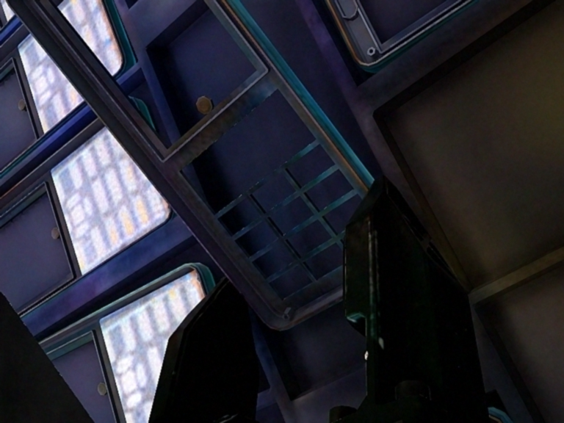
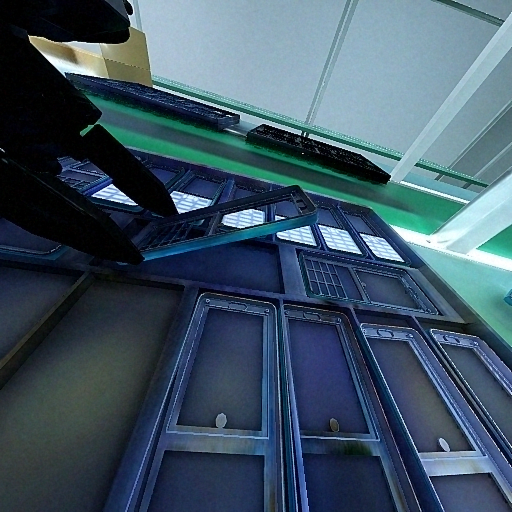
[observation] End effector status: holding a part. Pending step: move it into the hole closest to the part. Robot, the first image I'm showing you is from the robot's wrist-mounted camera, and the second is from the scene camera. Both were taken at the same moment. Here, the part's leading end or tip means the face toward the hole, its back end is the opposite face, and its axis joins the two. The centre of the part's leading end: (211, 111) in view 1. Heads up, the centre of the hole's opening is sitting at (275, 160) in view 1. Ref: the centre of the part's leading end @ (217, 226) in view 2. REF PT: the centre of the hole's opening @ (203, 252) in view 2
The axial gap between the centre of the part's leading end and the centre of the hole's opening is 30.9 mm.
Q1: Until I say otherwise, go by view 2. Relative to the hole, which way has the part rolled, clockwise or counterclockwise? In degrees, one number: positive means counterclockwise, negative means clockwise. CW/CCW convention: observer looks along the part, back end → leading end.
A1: 1
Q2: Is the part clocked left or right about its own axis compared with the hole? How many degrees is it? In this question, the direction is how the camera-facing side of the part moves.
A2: Right, 1 deg
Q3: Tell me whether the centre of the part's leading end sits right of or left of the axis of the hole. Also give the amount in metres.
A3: Right, 0.0097 m
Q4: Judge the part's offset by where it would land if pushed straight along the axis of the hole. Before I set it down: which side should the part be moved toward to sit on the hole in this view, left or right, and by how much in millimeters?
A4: Left, 9.7 millimeters
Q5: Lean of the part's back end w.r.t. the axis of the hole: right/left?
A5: Left
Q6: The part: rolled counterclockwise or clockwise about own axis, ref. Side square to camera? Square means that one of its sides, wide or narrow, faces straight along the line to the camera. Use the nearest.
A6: Clockwise
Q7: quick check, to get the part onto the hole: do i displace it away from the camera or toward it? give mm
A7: away from the camera, 4.3 mm
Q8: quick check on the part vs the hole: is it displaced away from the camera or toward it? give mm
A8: toward the camera, 4.3 mm
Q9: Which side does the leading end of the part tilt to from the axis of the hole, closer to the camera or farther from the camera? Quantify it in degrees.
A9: Closer, 12 deg
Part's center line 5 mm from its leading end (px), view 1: (203, 115)
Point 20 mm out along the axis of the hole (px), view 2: (204, 234)
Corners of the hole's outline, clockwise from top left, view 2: (84, 264), (134, 216), (279, 244), (285, 294)
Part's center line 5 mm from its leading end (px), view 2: (215, 220)
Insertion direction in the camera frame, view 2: [-0.22, 0.70, 0.68]
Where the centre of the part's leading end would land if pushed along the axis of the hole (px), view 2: (215, 256)
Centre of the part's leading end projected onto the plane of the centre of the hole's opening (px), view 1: (268, 130)
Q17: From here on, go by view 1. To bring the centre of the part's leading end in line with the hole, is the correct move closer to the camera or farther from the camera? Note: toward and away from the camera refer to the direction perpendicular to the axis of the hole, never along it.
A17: Closer
